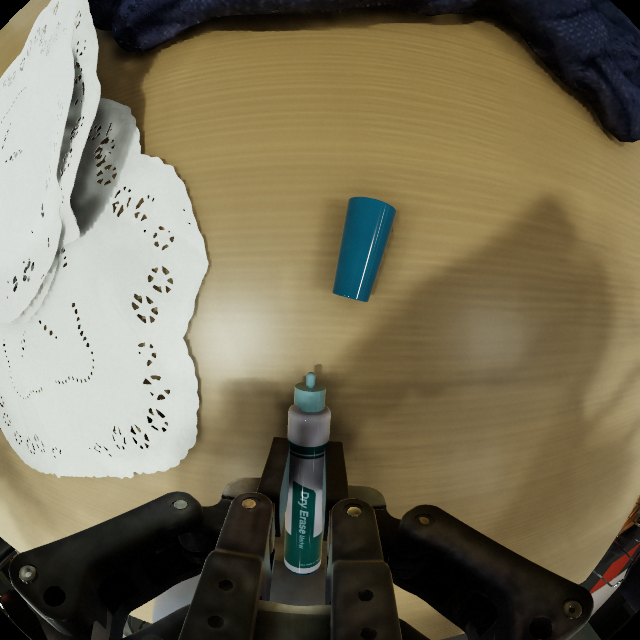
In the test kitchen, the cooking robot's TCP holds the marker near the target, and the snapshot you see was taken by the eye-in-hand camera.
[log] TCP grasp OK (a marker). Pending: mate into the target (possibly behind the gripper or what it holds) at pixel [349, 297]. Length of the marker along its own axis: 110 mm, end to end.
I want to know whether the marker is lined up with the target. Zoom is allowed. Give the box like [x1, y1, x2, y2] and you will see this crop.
[220, 220, 500, 500]
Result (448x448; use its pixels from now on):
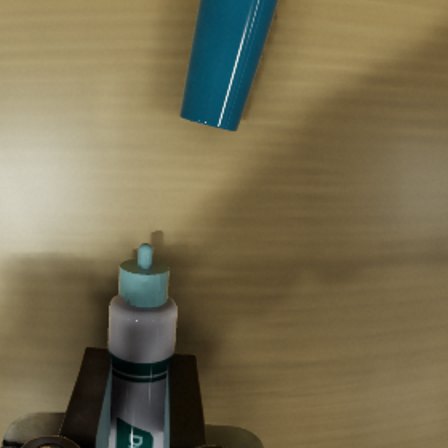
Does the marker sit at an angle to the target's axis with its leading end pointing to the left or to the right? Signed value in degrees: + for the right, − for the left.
-11
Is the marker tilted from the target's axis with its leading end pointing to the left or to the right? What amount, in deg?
Left, 11°
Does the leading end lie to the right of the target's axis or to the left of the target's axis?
Left
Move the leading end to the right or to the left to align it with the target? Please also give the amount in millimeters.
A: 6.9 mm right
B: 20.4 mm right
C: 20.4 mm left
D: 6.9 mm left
A
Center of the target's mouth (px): (207, 124)
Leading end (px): (145, 243)
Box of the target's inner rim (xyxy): [182, 118, 233, 131]
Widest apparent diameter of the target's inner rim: 53 px
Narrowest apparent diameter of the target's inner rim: 1 px
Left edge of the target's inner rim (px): (181, 118)
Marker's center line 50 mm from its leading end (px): (137, 417)
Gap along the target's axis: 30.0 mm
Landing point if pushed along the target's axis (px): (177, 116)
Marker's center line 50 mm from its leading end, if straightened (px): (102, 411)
